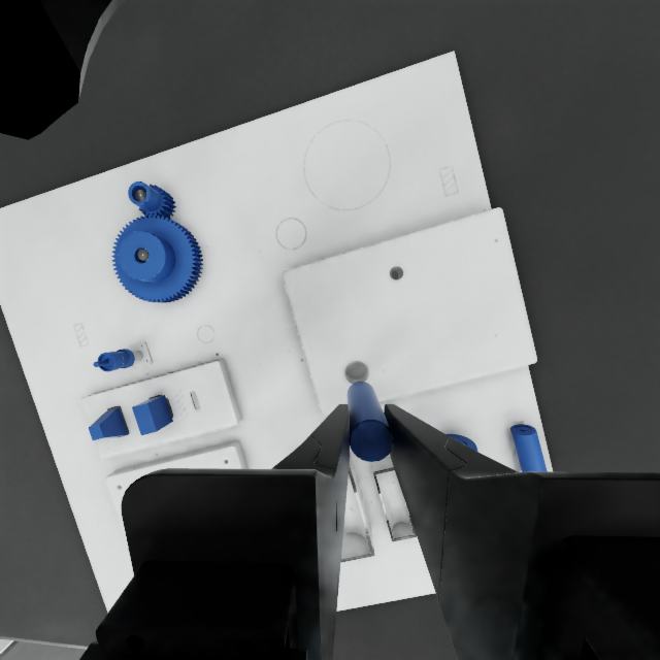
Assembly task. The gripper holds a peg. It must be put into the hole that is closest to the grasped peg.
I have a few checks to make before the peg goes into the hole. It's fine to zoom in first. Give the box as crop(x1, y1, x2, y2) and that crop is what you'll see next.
crop(300, 330, 430, 460)
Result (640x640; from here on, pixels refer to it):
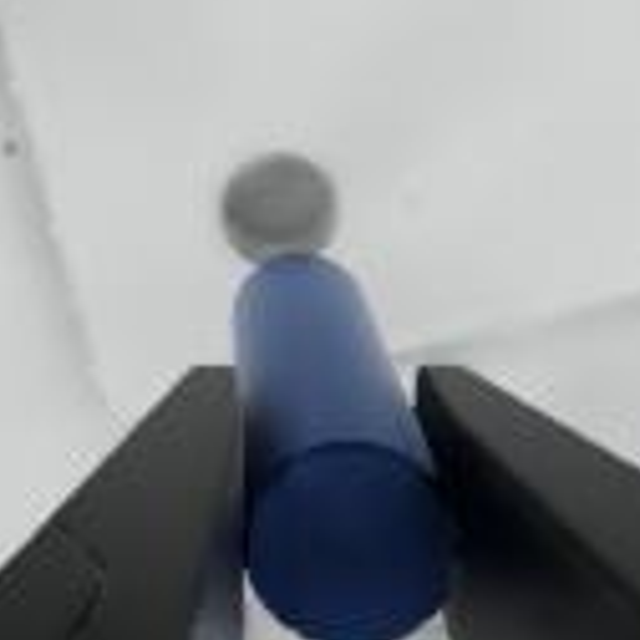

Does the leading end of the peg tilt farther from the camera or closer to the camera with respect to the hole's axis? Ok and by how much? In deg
0 degrees

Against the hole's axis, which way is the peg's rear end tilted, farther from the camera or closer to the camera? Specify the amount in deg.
0 degrees

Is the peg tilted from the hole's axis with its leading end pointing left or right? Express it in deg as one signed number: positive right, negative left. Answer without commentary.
0

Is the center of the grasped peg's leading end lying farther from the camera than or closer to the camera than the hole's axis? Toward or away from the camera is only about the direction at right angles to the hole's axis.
Farther

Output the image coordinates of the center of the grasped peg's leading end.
(300, 320)

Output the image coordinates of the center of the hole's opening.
(279, 212)

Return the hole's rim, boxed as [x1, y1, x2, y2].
[220, 153, 338, 270]

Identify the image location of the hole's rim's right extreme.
(338, 200)

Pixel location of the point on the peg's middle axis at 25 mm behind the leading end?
(320, 408)

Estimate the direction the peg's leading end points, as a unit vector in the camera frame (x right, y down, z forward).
[0.05, -0.06, 1.00]

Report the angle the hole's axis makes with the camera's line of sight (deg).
14

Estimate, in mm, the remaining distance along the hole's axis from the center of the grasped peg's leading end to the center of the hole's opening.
Unclear when looking along the axis: probably 27 to 45 mm. A look from the side would settle it.

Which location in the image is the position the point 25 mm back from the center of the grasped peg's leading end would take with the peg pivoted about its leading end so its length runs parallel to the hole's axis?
(319, 409)

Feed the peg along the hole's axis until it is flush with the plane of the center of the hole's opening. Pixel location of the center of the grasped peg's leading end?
(284, 245)
